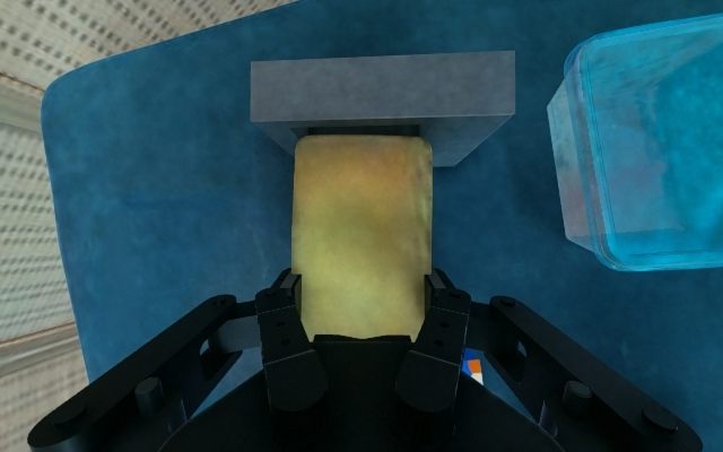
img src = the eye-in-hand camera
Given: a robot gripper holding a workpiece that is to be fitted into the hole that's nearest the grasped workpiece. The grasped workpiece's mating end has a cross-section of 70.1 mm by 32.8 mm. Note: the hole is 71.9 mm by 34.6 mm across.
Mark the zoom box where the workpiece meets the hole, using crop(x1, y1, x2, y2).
crop(190, 112, 530, 452)
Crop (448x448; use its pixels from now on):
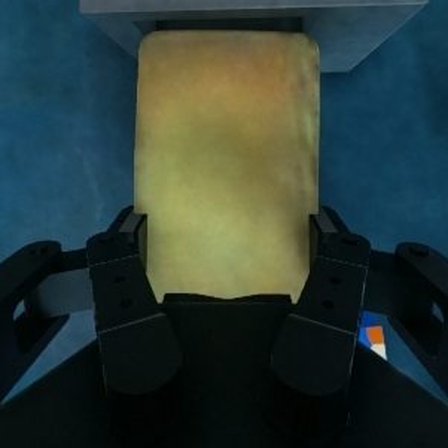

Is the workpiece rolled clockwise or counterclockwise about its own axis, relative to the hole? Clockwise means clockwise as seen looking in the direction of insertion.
Clockwise

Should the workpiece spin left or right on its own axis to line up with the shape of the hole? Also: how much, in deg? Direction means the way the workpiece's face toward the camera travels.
Left, 3.7°

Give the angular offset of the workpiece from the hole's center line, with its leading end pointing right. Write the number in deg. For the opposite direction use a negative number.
+0.1

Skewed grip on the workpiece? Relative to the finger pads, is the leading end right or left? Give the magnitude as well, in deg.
Right, 0.2°

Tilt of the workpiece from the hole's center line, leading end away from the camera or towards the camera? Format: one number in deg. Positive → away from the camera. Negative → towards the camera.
+2.8

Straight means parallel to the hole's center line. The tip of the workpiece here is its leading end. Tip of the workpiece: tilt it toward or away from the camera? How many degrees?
Toward, 2.8°

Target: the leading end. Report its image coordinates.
(227, 44)

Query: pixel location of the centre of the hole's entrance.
(225, 34)

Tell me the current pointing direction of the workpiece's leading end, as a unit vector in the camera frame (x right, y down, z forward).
[0.01, -1.00, 0.07]

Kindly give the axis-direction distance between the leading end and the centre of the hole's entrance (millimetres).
4.4 mm

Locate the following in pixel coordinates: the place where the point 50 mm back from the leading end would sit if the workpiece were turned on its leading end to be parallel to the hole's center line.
(227, 161)

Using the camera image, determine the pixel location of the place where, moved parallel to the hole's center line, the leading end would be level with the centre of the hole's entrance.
(227, 34)
